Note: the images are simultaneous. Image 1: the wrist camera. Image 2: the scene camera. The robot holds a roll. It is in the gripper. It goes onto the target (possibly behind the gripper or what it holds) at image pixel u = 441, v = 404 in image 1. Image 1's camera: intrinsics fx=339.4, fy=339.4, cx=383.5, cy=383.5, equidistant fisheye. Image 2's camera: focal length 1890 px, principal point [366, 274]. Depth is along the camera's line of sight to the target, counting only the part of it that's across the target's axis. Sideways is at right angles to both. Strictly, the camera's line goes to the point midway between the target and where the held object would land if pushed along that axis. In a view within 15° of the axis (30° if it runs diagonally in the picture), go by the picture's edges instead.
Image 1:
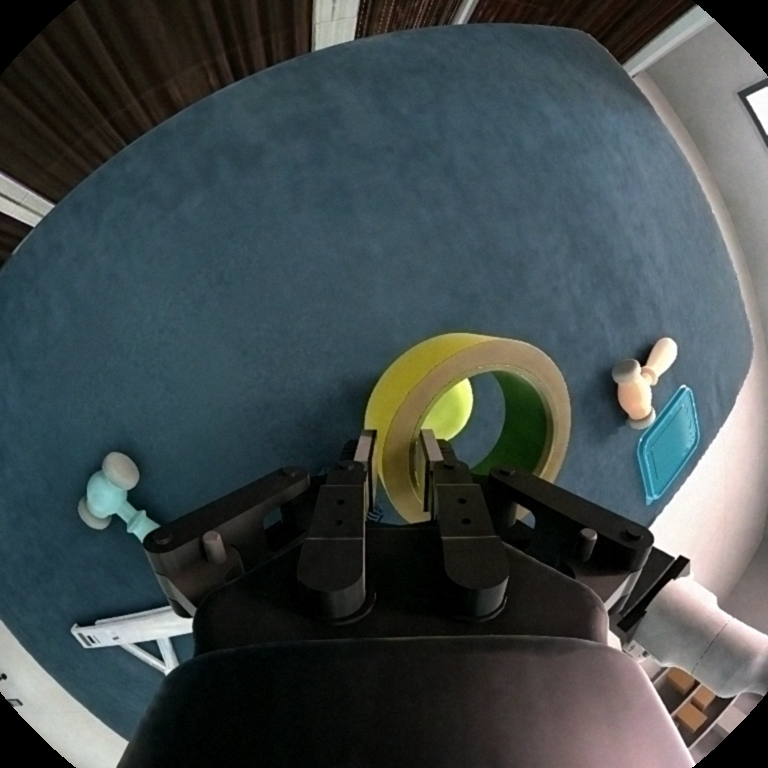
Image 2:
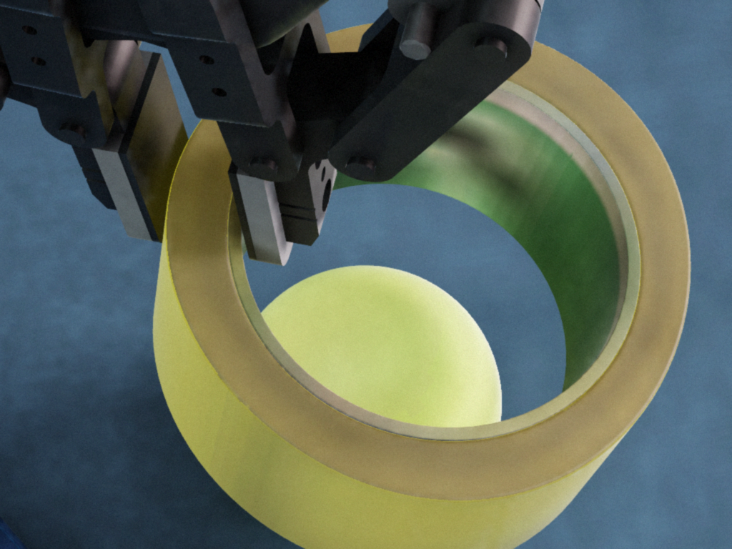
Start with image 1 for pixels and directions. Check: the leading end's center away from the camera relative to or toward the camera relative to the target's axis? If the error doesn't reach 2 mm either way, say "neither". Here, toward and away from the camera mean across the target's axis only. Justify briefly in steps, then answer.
Image 1: leading end at [451, 419], target at [441, 404]
Image 2: leading end at [396, 338], target at [386, 333]
Let g be the gap along the axis, d the offset away from image 1's camera, and s the offset downward in image 1
s ≈ 6.1 mm
In image 1 it looks 8.3 mm out along the axis: 0.36 g + 0.93 d - 0.04 s = 8.3
In image 2 it looks -0.3 mm out along the axis: 0.53 g - 0.31 d - 0.79 s = -0.3
Solving: g = 11.3 mm, d = 4.8 mm
Answer: Away

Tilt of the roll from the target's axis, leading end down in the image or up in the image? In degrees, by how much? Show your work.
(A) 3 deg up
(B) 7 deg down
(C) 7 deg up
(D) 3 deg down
Leading end at [451, 419]
30 mm back along its center line: [473, 436]
If it were straight, that would be at [472, 428]
The difference has a component of 6.5 px down in the image
At about 1.94 px/mm, that's 6.5 / 1.94 = 3.4 mm
Its back end leans asin(3.4 / 30) = 7° that way, so its leading end points up in the image
Answer: C

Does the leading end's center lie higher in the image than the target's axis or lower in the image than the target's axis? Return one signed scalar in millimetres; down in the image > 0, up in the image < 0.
6.1

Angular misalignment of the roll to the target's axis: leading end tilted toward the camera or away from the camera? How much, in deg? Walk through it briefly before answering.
Leading end at [451, 419]
30 mm back along its center line: [473, 436]
If it were straight, that would be at [472, 428]
The difference has a component of 4.1 px away from the camera
At about 1.7 px/mm, that's 4.1 / 1.7 = 2.4 mm
Its back end leans asin(2.4 / 30) = 5° that way, so its leading end points toward the camera
Answer: Toward, 5 deg

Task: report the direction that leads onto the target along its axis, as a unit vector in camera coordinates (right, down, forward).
[-0.17, -0.06, 0.98]

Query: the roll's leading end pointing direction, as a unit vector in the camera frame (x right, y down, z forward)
[-0.20, -0.19, 0.96]

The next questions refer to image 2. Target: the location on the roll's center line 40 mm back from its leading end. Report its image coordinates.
[429, 260]

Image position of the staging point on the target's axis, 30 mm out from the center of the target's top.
[409, 261]

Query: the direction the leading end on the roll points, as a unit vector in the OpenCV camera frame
[-0.15, 0.41, 0.90]

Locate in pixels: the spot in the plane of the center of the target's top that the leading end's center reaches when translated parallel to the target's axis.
[387, 364]

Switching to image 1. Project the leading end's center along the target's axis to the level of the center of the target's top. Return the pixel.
[445, 416]
